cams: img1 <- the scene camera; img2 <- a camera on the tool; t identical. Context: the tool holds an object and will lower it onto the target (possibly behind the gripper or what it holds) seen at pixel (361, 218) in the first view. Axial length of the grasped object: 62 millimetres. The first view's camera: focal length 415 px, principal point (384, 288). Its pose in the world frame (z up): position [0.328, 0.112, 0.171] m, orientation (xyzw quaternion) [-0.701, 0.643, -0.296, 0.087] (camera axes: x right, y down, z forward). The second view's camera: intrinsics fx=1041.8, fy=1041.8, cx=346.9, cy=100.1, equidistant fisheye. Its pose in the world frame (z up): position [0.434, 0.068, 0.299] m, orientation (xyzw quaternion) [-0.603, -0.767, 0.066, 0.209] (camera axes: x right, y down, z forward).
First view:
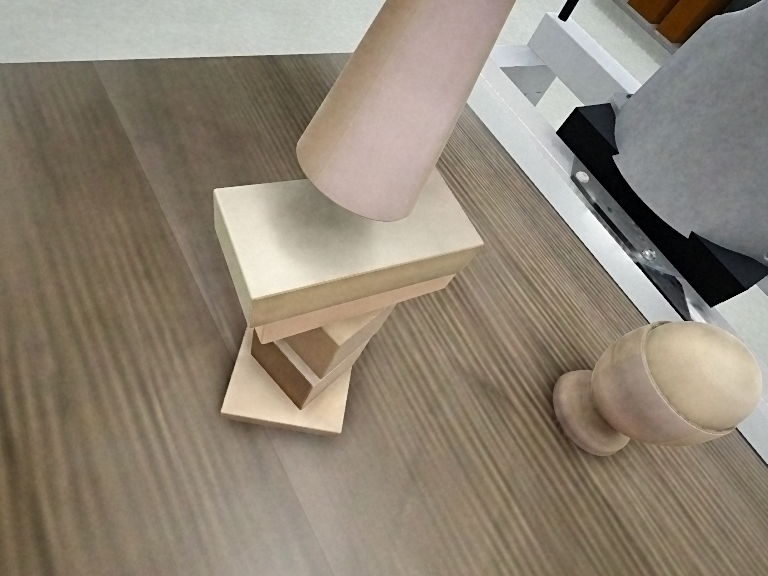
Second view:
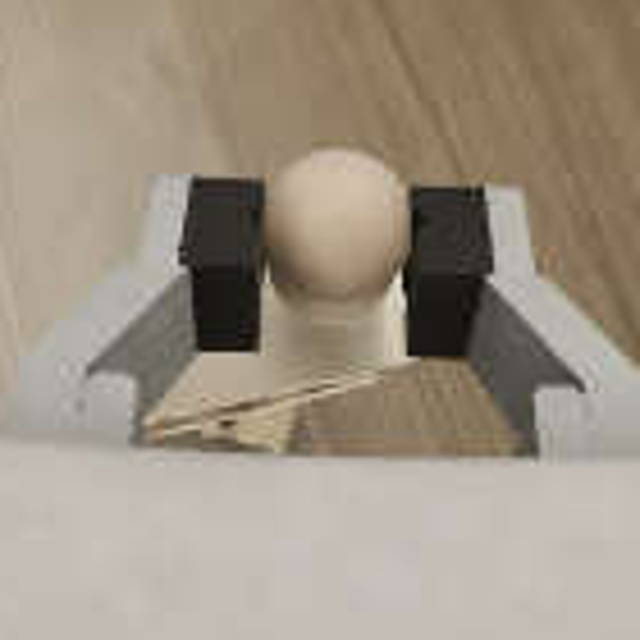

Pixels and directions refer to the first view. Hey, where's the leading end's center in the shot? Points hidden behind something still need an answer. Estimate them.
(356, 179)
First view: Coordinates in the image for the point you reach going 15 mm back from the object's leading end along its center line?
(390, 104)
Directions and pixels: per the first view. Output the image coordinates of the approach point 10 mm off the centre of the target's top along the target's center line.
(373, 189)
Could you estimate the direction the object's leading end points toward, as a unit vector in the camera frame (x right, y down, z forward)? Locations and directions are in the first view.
[-0.41, 0.62, 0.67]
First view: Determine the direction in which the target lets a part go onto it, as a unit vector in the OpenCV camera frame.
[-0.30, 0.50, 0.81]
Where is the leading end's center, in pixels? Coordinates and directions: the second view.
(330, 260)
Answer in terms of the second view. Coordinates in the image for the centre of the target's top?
(268, 320)
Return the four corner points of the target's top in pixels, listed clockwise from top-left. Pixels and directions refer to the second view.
(102, 278), (392, 222), (428, 356), (133, 423)
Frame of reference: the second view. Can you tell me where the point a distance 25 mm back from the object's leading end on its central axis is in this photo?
(342, 250)
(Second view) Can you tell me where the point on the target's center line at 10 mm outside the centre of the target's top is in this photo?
(277, 311)
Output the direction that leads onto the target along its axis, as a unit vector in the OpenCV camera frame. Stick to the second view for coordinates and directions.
[-0.24, 0.35, 0.90]
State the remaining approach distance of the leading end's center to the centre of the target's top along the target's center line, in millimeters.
20.5 mm
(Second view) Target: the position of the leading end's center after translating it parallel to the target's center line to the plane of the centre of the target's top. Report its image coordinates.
(307, 281)
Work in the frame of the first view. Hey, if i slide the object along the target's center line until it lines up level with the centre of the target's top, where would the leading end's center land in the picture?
(333, 244)
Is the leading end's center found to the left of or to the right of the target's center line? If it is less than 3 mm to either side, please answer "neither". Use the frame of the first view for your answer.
Left
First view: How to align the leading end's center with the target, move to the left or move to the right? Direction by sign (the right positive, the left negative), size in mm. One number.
3.8
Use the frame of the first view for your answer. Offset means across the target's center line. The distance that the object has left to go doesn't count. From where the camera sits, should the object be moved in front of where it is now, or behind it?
behind
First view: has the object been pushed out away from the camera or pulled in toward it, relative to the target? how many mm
pulled in toward the camera, 10.7 mm
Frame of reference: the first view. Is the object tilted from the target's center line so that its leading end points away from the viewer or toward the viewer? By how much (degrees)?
Toward, 12°
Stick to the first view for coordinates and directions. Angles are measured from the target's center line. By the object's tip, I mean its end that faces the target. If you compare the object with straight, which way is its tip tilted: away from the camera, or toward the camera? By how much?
Toward the camera, 12 degrees
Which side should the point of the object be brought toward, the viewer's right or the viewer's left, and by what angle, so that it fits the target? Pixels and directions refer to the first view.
The viewer's right, 4°
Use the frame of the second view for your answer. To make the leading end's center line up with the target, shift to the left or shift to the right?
Left
